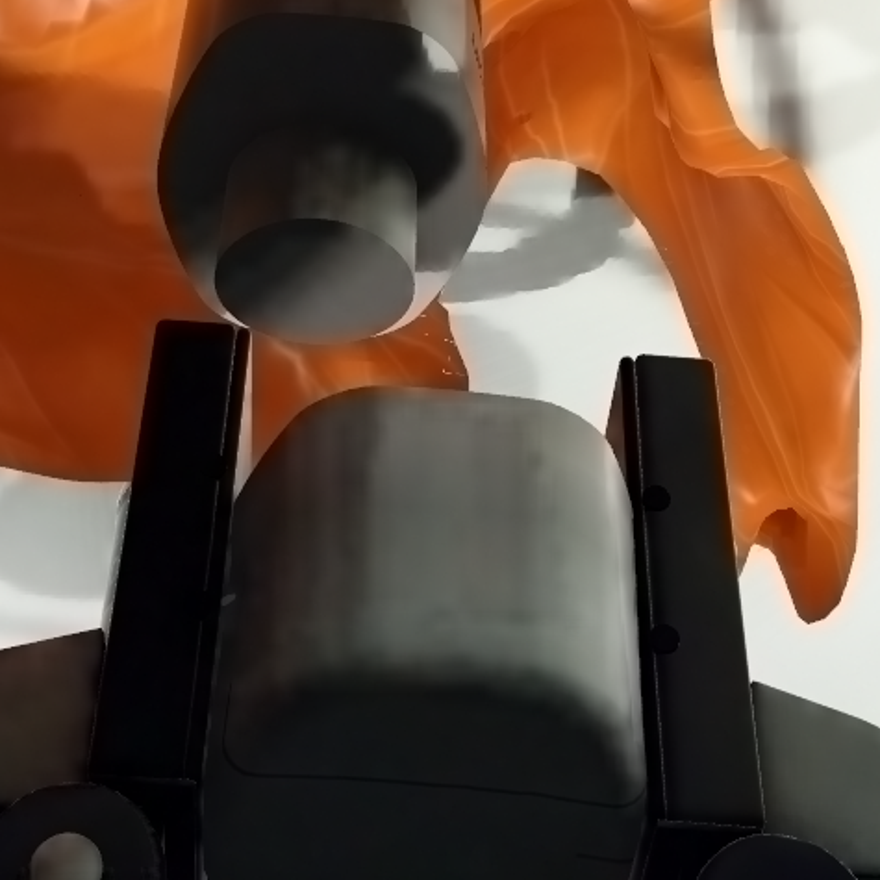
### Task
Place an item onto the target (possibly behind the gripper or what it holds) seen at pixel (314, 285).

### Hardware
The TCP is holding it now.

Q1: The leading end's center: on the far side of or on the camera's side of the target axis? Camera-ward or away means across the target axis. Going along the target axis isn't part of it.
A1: Camera's side
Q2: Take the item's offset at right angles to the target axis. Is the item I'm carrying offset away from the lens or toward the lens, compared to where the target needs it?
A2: It's offset toward the lens.
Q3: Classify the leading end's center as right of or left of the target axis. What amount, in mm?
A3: Right, 10.3 mm
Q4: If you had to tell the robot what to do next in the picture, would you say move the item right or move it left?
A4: I'd say move it left.
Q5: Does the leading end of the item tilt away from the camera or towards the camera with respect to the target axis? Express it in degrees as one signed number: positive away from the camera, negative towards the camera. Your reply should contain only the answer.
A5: 0
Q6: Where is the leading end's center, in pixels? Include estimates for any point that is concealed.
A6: (426, 568)
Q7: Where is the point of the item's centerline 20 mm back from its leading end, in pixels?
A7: (419, 837)
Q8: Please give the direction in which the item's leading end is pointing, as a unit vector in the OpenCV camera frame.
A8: [0.05, -0.65, 0.76]
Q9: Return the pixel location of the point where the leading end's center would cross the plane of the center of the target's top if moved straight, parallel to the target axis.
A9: (432, 236)
